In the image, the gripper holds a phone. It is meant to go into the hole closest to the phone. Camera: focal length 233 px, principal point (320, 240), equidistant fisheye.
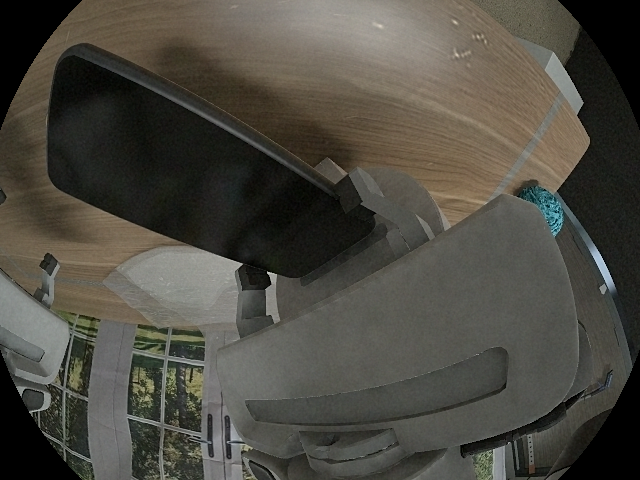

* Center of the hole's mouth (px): (338, 258)
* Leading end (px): (335, 252)
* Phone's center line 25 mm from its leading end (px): (307, 240)
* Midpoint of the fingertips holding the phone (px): (290, 227)
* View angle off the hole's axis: 45°
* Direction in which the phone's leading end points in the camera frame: [0.69, 0.33, 0.64]
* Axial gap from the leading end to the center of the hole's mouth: 2.8 mm
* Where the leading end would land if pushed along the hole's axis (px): (338, 253)
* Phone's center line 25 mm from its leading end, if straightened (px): (307, 239)
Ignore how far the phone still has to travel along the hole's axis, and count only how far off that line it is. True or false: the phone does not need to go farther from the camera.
True
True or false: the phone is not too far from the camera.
False
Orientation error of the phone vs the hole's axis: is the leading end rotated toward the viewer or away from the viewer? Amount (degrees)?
Away, 1°
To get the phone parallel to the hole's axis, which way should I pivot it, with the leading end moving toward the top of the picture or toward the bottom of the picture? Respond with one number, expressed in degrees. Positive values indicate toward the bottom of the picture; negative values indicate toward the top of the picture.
1
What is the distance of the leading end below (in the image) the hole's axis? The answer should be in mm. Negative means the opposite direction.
-2.6
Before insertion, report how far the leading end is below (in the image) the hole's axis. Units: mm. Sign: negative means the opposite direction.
-2.6
